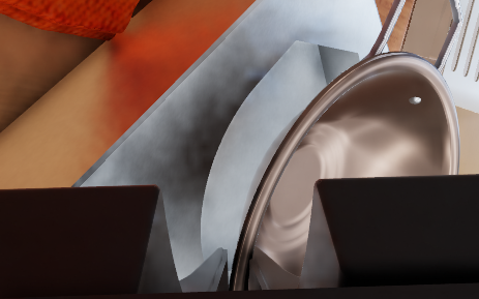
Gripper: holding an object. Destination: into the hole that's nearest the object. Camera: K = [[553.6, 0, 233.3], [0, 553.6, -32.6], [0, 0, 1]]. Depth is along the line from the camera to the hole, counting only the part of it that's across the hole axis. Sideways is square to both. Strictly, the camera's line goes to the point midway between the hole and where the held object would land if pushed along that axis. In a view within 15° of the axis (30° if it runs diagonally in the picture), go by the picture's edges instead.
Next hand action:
Tilt the object's tail end 4 deg further from the camera, pivoting on its leading end. Shift the object 4 mm toward the top of the picture and 4 mm further from the camera. Then push it straight in.
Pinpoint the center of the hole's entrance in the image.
(297, 172)
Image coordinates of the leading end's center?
(294, 184)
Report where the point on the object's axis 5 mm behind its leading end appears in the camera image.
(305, 191)
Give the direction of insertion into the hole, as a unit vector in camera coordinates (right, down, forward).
[-0.69, -0.14, 0.71]
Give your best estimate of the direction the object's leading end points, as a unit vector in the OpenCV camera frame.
[-0.64, -0.12, 0.75]
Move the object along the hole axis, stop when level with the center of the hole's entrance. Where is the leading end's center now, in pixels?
(286, 180)
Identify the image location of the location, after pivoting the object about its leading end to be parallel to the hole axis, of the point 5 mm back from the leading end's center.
(306, 191)
